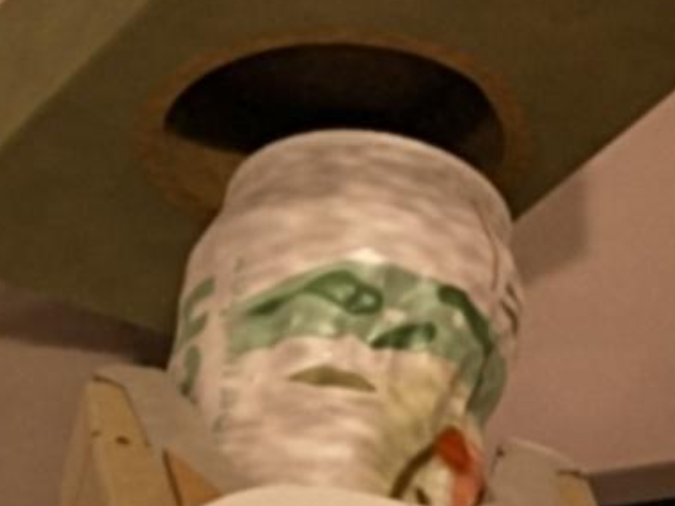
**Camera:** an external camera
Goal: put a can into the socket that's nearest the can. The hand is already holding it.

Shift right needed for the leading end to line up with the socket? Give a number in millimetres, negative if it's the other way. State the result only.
-6.5

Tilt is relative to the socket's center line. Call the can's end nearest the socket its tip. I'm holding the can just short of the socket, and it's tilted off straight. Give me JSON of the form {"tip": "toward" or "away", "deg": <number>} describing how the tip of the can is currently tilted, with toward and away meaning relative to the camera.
{"tip": "away", "deg": 3}

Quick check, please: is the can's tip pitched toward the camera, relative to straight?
No

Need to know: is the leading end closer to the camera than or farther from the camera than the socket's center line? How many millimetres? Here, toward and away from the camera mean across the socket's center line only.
9.1 mm farther

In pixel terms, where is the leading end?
(368, 214)

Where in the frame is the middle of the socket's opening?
(334, 141)

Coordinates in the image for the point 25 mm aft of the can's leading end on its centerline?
(352, 322)

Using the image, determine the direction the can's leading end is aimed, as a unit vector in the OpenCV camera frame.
[0.14, -0.80, 0.58]

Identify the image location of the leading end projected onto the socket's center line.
(334, 188)

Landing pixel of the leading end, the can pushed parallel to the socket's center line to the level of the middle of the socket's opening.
(368, 168)

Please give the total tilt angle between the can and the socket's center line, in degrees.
7
